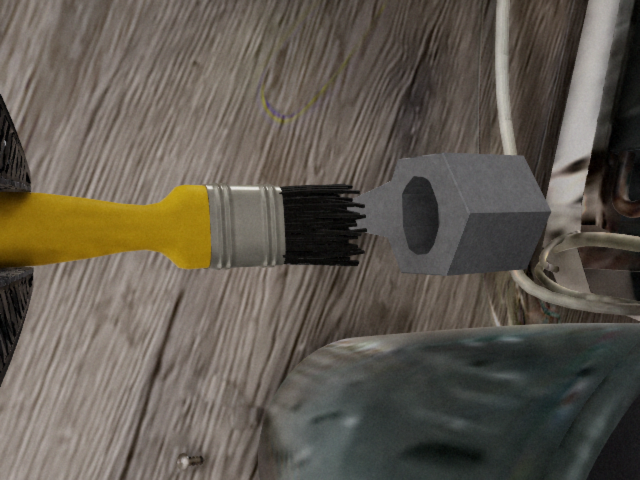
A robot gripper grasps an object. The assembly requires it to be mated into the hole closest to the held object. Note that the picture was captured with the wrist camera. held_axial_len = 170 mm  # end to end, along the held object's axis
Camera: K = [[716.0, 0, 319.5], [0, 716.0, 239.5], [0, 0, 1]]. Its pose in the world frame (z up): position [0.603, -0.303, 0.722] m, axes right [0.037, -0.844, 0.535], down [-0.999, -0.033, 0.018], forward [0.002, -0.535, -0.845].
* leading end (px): (353, 224)
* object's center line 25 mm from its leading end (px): (293, 225)
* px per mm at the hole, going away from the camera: 1.8
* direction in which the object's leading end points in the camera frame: [0.83, -0.02, 0.56]
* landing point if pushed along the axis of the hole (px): (419, 222)
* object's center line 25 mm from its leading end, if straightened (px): (291, 226)

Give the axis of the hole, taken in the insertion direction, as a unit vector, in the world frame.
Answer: [0.07, -1.00, 0.00]

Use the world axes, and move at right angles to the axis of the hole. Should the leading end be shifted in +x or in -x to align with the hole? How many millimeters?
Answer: 2.7 mm +x

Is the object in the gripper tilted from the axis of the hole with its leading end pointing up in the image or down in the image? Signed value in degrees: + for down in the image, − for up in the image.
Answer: 1

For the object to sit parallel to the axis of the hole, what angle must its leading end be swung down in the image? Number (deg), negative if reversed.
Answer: -1

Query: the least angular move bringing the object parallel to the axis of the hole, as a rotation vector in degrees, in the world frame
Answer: [-2, 0, 1]

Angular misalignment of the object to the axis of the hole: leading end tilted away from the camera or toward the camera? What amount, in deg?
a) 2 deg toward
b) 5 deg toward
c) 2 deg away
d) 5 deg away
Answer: c

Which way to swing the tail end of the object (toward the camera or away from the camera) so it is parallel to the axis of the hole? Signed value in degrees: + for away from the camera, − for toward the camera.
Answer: 2

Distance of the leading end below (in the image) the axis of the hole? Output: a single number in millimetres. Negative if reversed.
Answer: 2.7

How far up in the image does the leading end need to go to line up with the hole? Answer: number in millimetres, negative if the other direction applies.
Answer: 2.7

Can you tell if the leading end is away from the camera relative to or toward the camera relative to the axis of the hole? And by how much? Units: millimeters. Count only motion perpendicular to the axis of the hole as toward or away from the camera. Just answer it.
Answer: 0.4 mm away

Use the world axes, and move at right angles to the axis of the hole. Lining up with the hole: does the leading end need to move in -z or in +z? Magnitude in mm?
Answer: 0.3 mm +z
